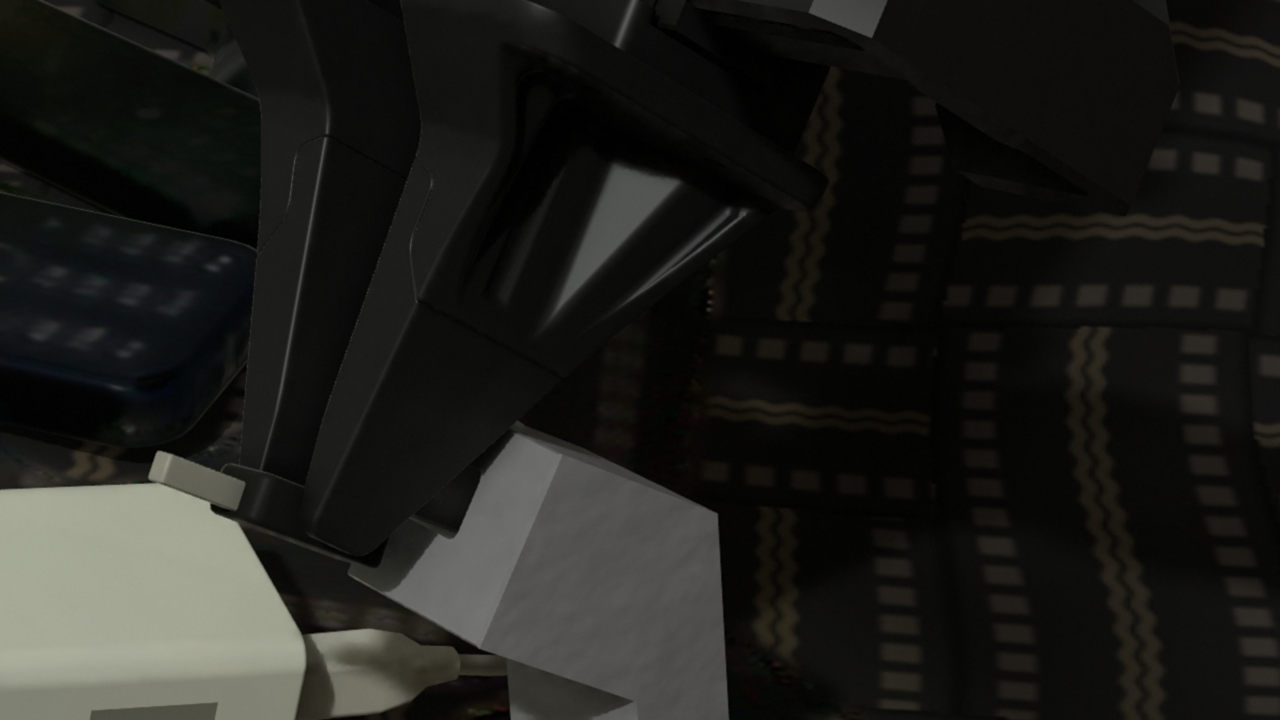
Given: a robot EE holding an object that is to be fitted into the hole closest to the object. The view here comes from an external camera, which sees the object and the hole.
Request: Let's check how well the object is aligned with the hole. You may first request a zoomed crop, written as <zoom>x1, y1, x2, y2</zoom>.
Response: <zoom>110, 190, 640, 720</zoom>
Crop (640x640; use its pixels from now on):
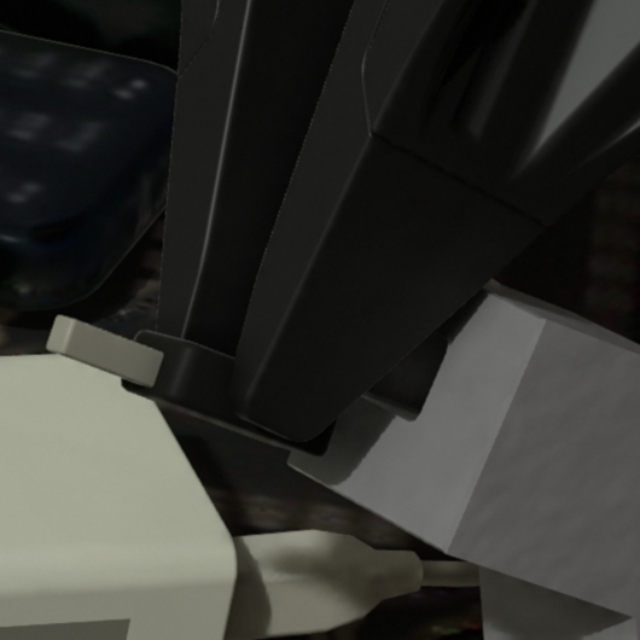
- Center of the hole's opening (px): [397, 363]
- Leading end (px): [311, 424]
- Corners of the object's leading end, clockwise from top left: [292, 386], [351, 402], [331, 462], [272, 445]
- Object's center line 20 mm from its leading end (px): [178, 373]
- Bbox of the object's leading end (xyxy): [272, 386, 351, 462]
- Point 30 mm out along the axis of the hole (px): [195, 289]
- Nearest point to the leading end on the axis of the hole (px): [356, 348]
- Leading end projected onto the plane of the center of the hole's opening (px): [352, 438]

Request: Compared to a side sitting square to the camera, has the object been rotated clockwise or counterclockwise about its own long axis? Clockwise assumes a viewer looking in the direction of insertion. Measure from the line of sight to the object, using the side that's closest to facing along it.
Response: Counterclockwise

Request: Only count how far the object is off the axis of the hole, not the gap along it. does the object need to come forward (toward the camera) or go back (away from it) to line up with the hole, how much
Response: forward, 3.0 mm

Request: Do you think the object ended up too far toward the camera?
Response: No

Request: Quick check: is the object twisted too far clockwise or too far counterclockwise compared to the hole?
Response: counterclockwise

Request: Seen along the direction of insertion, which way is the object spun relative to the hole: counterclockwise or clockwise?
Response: It's spun counterclockwise.

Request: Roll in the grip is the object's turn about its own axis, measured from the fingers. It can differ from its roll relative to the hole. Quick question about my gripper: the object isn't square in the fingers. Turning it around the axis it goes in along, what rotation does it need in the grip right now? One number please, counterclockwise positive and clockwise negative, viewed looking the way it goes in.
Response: -2°

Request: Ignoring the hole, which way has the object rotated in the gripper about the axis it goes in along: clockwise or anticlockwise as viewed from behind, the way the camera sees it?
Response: anticlockwise

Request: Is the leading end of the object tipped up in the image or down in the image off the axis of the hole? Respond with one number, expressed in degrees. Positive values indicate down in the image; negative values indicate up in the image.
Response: 1

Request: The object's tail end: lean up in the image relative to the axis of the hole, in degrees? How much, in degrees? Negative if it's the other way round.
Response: 1
